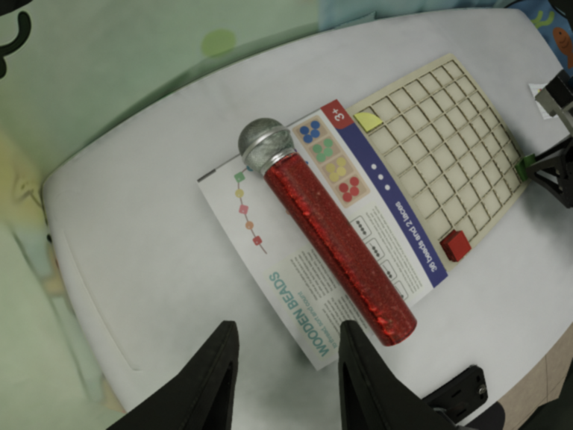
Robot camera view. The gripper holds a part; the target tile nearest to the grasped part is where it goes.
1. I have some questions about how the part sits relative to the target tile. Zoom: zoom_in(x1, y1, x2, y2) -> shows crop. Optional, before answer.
zoom_in(470, 110, 570, 210)
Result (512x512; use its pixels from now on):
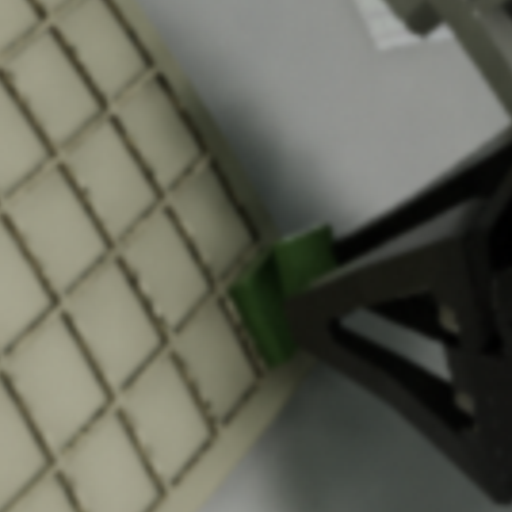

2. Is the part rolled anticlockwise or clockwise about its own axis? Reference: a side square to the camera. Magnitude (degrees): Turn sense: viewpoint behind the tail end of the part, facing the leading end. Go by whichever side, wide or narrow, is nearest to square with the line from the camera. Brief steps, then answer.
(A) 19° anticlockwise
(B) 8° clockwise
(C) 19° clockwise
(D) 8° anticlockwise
Across its leading end, its midline runs from (294, 234) to (315, 326)
Square to the camera, that would run from (298, 233) to (312, 327)
So it's rolled about 8° anticlockwise
So: D

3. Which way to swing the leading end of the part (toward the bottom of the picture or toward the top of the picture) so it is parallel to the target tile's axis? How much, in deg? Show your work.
Leading end at (305, 280)
10 mm back along its center line: (332, 276)
If it were straight, that would be at (330, 270)
The difference has a component of 6.1 px toward the bottom of the picture
At about 3.86 px/mm, that's 6.1 / 3.86 = 1.6 mm
Its tail end leans asin(1.6 / 10) = 9° that way, so its leading end points toward the top of the picture
So: Down, 9°

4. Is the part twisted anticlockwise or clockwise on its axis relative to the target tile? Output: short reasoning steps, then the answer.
Across its leading end, its midline runs from (294, 234) to (315, 326)
Matched to the target tile, that would run from (288, 238) to (321, 321)
So it's rolled about 17° clockwise
So: Clockwise
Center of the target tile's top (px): (285, 300)
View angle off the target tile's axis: 52°
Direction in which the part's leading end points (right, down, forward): [-0.06, -0.04, 1.00]
